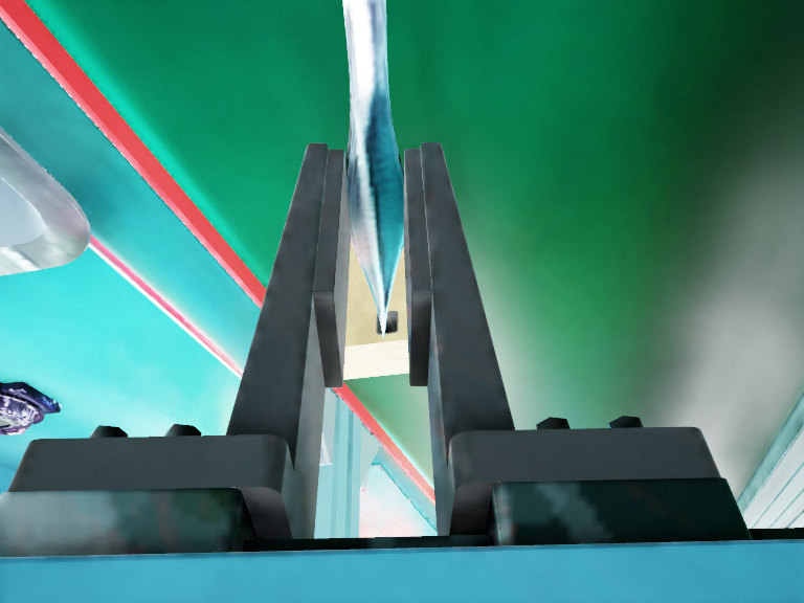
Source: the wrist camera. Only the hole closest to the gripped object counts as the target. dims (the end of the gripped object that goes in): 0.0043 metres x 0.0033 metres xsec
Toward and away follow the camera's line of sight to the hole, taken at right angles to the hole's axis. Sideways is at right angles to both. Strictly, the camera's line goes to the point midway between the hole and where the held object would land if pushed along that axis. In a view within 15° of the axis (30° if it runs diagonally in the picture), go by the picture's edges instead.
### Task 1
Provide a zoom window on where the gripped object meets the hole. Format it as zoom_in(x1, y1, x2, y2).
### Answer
zoom_in(300, 280, 440, 420)
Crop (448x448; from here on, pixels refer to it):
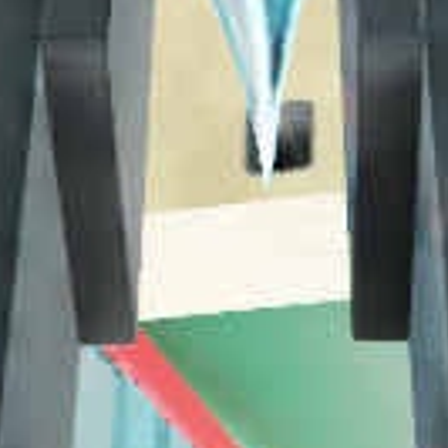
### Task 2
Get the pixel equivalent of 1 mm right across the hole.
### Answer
10.7
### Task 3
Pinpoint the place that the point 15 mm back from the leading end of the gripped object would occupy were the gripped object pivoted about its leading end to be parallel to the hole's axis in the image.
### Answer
(221, 85)
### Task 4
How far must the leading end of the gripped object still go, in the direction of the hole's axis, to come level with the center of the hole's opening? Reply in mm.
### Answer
8 mm
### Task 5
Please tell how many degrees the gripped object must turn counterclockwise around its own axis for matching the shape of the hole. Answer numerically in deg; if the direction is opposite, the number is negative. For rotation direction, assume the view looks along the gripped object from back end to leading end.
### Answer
-11
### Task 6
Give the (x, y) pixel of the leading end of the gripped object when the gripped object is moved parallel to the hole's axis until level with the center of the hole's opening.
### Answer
(287, 214)
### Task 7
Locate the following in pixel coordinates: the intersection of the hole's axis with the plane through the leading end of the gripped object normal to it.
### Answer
(258, 94)
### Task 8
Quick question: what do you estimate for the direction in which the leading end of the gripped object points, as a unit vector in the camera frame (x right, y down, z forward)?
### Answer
[0.00, 0.55, 0.83]
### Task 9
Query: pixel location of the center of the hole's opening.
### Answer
(279, 137)
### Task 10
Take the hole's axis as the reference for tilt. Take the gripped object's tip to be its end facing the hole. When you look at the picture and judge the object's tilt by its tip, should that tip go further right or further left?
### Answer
The tip should go further right.
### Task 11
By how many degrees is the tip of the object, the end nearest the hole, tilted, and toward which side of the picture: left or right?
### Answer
12° to the left
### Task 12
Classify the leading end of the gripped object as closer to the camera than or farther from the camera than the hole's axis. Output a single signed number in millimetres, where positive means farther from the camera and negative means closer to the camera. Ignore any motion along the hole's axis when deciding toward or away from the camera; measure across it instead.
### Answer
-8
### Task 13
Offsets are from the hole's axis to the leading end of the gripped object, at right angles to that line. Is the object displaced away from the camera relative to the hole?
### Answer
No
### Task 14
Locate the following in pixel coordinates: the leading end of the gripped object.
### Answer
(266, 173)
